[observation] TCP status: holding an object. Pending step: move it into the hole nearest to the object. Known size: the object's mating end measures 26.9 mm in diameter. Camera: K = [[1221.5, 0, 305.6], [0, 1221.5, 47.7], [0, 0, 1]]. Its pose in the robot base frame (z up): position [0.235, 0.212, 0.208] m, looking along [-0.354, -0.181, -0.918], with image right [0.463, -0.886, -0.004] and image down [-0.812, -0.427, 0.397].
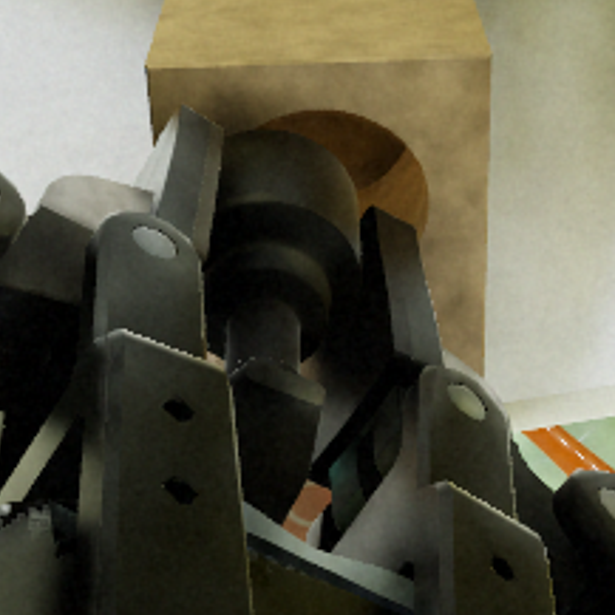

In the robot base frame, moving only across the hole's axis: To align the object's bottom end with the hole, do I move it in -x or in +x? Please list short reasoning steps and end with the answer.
Move right ≈ 8.0 mm, along [0.44, -0.90, 0.00]
Move away from the camera ≈ 0.5 mm, along [-0.90, -0.44, 0.00]
x: 8.0 × 0.44 + 0.5 × -0.9 = 3.1 mm
Answer: +x
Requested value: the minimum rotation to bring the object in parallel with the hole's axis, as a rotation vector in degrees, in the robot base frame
[1, -3, 0]
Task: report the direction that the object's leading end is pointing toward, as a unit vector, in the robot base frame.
[-0.05, -0.02, -1.00]
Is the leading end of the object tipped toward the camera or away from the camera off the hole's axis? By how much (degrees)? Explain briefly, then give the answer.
Leading end at (267, 209)
50 mm back along its center line: (252, 426)
If it were straight, that would be at (251, 445)
The difference has a component of 18.1 px toward the camera
At about 7.22 px/mm, that's 18.1 / 7.22 = 2.5 mm
Its rear end leans asin(2.5 / 50) = 3° that way, so its leading end points away from the camera
Answer: Away, 3°
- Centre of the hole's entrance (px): (320, 205)
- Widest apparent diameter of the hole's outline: 217 px
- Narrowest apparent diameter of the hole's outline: 185 px
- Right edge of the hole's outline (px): (429, 208)
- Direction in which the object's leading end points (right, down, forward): [0.00, -0.35, 0.94]
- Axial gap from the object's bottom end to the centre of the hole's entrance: 2.3 mm
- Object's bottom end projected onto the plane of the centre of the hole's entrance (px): (267, 201)
